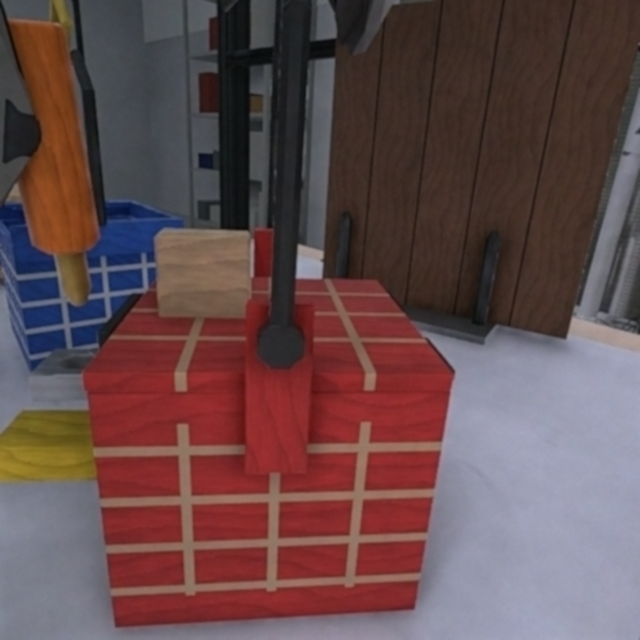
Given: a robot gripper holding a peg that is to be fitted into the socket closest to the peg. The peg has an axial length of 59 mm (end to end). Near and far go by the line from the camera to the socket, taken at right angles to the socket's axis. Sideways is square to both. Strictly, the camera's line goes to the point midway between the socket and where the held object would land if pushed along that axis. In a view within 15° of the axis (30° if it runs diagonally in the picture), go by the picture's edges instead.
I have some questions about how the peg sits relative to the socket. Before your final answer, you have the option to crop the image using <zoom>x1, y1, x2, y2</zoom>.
<zoom>0, 160, 280, 440</zoom>
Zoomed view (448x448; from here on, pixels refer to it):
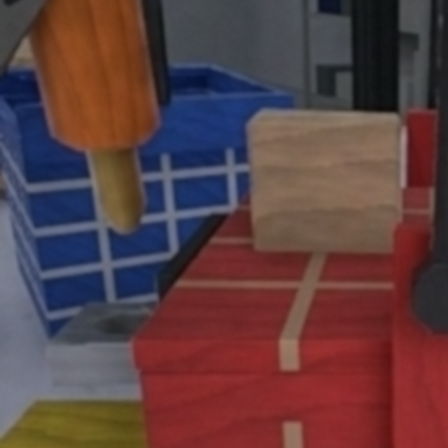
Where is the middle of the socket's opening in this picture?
(126, 321)
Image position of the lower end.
(127, 229)
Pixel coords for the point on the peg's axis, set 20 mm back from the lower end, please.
(102, 102)
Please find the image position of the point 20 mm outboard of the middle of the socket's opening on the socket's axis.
(112, 200)
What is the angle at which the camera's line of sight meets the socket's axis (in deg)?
67
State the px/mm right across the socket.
7.0
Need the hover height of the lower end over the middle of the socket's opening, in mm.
15.4
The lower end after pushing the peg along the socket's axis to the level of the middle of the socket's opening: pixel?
(138, 321)
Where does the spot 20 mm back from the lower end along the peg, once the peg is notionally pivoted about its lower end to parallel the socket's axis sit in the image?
(112, 97)
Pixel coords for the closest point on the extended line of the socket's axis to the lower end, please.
(115, 229)
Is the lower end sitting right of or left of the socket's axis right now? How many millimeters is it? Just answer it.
1.7 mm right
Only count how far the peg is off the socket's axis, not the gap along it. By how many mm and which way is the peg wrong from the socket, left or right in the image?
1.7 mm right
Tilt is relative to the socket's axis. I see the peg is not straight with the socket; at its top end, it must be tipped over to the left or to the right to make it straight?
It must be tipped to the right.
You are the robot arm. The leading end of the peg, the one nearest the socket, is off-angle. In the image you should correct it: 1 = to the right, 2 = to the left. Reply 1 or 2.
2
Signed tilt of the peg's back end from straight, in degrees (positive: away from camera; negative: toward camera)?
-8°
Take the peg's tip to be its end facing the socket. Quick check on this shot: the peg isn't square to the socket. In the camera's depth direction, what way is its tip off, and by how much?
Away from the camera, 8°
